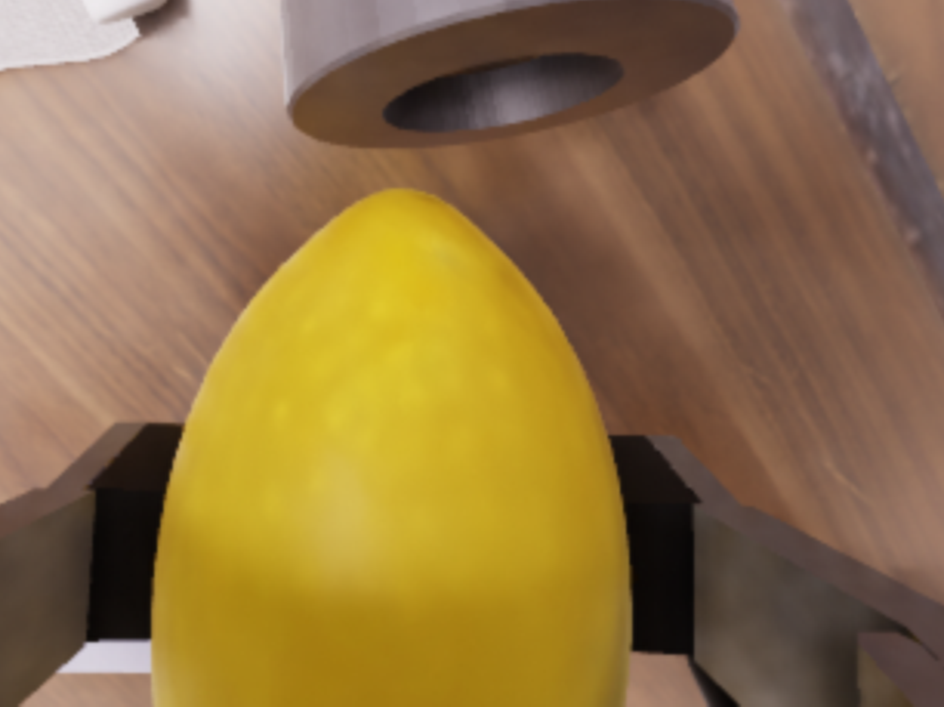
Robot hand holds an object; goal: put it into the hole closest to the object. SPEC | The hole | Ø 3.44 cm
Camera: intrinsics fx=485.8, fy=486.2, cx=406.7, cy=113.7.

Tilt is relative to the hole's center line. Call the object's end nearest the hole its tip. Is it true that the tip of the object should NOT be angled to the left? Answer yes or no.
no

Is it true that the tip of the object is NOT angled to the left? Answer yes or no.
yes

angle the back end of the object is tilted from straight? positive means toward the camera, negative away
-11°

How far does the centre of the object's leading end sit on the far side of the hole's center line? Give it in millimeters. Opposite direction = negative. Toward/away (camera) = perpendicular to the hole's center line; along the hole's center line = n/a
0.7
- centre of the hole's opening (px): [499, 100]
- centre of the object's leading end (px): [402, 188]
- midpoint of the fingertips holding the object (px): [395, 468]
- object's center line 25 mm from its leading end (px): [399, 366]
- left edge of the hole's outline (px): [383, 120]
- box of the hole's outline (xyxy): [383, 53, 624, 131]
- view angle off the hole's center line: 75 deg
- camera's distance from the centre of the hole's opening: 7.2 cm
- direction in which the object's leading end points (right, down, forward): [0.02, -1.00, 0.05]
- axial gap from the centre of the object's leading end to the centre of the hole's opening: 10.4 mm
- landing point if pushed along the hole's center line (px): [393, 119]
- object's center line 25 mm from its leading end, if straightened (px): [428, 378]
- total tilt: 15 deg
